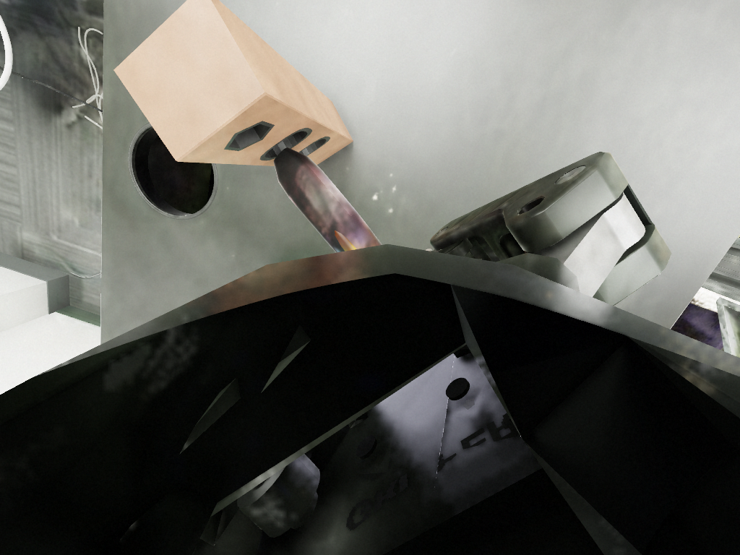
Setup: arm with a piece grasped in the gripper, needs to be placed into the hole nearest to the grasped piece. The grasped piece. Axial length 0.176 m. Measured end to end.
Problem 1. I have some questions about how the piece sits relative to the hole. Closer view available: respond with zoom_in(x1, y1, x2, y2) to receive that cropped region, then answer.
zoom_in(230, 100, 420, 290)
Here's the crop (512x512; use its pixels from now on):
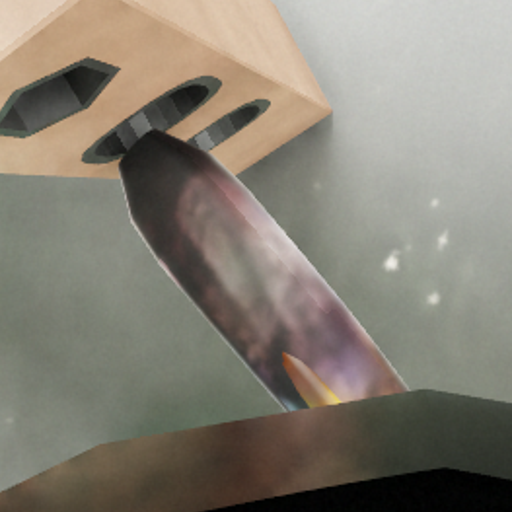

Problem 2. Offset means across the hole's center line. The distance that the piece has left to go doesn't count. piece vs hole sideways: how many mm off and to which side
4.5 mm, left

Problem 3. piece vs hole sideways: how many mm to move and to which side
4.5 mm, right

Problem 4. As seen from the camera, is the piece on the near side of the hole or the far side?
far

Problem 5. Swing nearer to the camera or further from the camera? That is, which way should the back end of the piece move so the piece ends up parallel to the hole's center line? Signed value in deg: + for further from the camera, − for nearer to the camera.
11

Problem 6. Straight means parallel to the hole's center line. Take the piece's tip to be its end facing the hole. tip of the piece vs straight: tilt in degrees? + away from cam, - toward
+11°

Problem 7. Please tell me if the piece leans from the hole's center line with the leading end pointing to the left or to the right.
Left

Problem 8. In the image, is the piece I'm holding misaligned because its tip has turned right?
No

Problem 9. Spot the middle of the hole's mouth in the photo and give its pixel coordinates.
(152, 121)

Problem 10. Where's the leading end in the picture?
(140, 149)

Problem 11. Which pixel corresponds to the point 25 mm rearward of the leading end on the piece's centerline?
(223, 254)

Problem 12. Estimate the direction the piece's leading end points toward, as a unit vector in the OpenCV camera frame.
[-0.62, -0.79, -0.04]

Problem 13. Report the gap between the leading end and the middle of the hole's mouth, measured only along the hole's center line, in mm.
2.0

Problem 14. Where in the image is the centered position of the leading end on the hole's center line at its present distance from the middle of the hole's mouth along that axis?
(158, 132)

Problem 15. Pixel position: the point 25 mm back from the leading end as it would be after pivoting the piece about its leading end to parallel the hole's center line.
(211, 268)

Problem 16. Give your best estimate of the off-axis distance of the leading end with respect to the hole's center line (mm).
6.3
